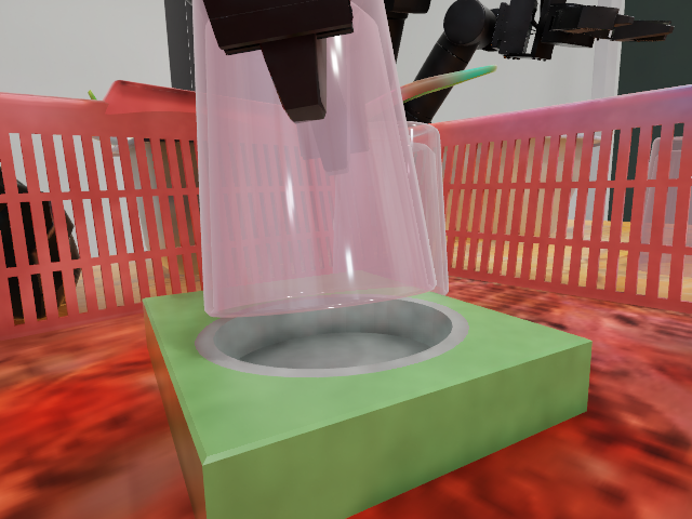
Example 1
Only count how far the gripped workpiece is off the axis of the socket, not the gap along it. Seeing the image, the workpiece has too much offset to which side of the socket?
The left

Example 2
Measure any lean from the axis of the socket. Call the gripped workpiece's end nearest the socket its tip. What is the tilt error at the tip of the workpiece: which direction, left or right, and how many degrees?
Right, 5°

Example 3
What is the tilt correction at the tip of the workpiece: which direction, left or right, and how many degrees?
Left, 5°

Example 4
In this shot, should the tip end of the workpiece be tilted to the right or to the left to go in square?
It should be tilted to the left.

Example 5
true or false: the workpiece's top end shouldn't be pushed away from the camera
true

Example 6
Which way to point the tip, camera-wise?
Away from the camera.

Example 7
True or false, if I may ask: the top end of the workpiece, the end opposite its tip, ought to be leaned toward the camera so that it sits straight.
True

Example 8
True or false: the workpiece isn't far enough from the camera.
True
